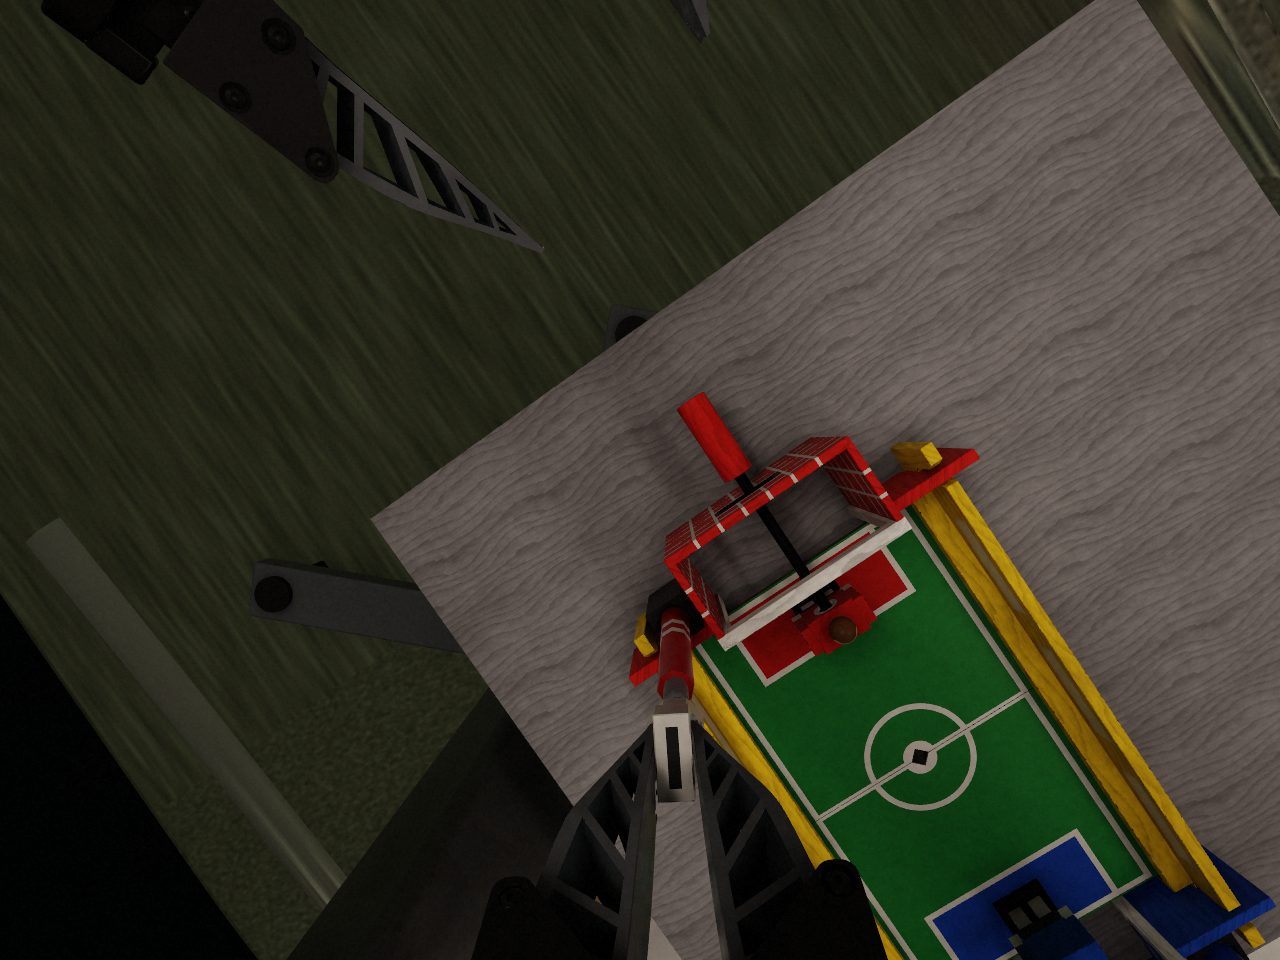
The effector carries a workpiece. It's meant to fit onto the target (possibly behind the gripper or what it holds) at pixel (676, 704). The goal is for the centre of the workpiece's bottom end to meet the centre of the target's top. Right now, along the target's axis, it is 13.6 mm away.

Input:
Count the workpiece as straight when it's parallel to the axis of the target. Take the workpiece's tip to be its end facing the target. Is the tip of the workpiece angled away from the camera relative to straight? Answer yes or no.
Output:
yes

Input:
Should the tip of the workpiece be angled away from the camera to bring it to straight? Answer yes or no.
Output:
no

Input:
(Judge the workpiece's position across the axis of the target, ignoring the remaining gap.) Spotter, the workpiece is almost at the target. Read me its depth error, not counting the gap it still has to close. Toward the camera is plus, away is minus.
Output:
-1 mm

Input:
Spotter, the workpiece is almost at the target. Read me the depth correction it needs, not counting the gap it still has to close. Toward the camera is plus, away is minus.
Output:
+1 mm

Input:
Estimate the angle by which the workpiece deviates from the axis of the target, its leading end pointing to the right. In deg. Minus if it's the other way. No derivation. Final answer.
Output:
1
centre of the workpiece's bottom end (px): [677, 725]
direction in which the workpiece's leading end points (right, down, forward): [0.08, 0.18, 0.98]
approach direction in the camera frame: [0.05, -0.06, 1.00]
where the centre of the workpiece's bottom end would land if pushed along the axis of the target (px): [676, 706]
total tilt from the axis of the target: 14°
